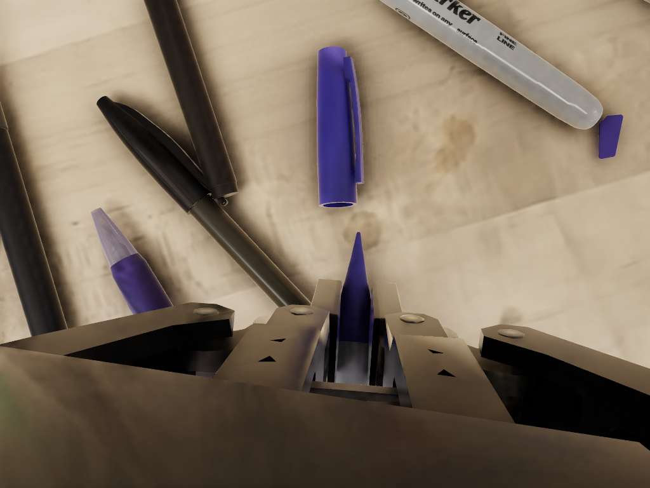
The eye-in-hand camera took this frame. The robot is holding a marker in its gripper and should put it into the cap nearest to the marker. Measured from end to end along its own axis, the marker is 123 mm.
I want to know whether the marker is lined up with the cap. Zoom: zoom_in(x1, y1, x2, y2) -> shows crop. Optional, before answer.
zoom_in(290, 160, 470, 340)
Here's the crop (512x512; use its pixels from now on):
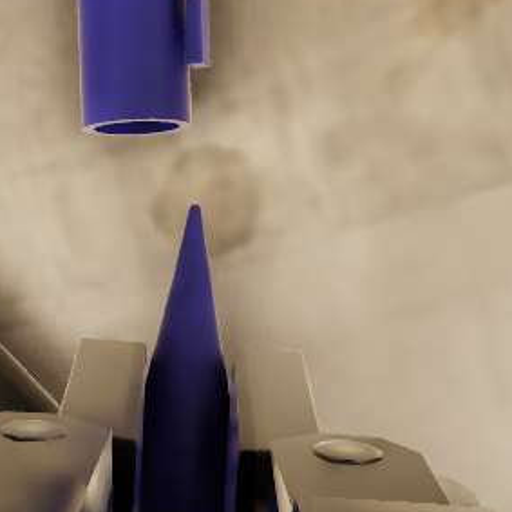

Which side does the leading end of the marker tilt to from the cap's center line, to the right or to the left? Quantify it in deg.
Right, 5°

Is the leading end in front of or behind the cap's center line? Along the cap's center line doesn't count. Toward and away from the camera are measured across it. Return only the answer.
In front

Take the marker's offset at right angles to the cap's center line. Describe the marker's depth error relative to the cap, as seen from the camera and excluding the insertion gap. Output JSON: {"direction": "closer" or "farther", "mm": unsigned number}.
{"direction": "closer", "mm": 8}

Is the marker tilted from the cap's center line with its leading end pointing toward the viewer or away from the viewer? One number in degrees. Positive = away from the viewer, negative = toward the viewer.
11

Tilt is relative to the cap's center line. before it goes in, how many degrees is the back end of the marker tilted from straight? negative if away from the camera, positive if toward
+11°
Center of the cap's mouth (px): (136, 127)
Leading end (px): (195, 205)
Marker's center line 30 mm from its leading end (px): (181, 501)
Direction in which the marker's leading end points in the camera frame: [0.06, -0.96, 0.27]
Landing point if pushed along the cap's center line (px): (191, 114)
